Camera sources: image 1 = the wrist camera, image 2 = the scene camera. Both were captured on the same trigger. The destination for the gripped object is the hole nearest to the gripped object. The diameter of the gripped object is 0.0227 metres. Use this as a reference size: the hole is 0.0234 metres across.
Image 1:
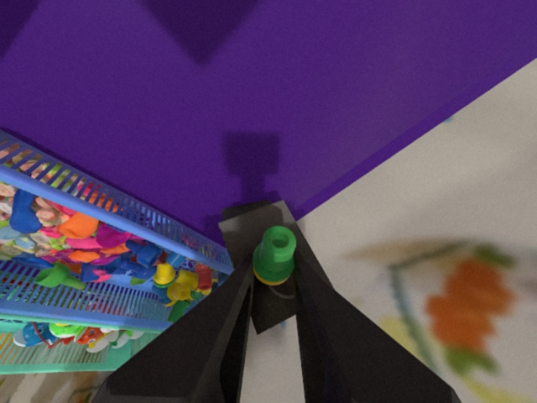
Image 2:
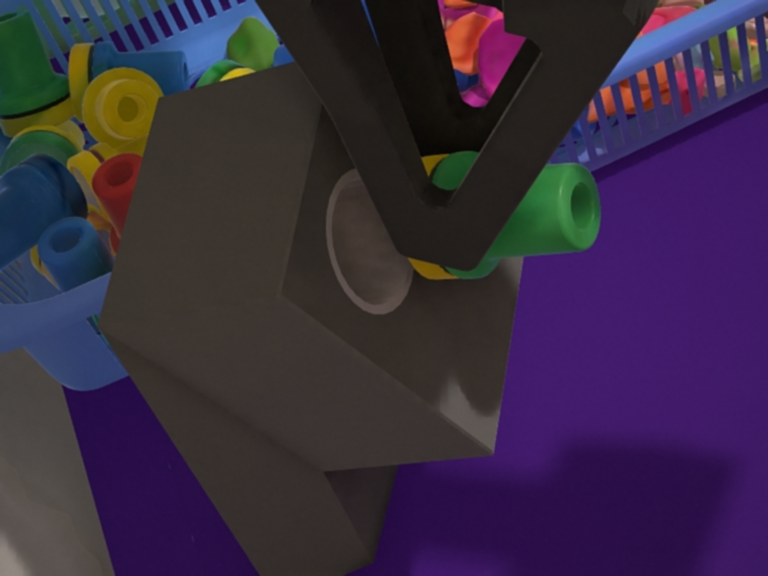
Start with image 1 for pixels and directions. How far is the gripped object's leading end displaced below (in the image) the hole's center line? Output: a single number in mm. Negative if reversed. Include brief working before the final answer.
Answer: Leading end at (272, 265), hole at (287, 273)
Gap along the axis ≈ 6.7 mm
Pushed straight in, it lands at (271, 268)
Its miss has a component of 5.5 px up in the image
Scale that way ≈ 1.73 px/mm
Offset = 5.5 / 1.73 = 3.2 mm
=> -3.2
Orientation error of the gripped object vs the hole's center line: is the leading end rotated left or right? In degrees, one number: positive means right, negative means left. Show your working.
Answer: Leading end at (272, 265)
30 mm back along its center line: (279, 241)
If it were straight, that would be at (277, 246)
The difference has a component of 2.3 px right
At about 2.22 px/mm, that's 2.3 / 2.22 = 1.0 mm
Its back end leans asin(1.0 / 30) = 2° that way, so its leading end points left
=> -2
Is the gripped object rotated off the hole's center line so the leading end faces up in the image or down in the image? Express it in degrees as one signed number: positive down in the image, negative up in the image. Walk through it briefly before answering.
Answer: Leading end at (272, 265)
30 mm back along its center line: (279, 241)
If it were straight, that would be at (277, 246)
The difference has a component of 5.8 px up in the image
At about 2.13 px/mm, that's 5.8 / 2.13 = 2.7 mm
Its back end leans asin(2.7 / 30) = 5° that way, so its leading end points down in the image
=> 5
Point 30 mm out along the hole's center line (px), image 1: (296, 258)
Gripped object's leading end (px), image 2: (429, 218)
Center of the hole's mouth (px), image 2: (371, 240)
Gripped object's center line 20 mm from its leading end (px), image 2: (525, 210)
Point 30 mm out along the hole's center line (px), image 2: (513, 214)
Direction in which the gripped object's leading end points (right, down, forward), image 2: [-0.83, 0.04, 0.56]
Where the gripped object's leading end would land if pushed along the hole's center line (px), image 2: (399, 223)
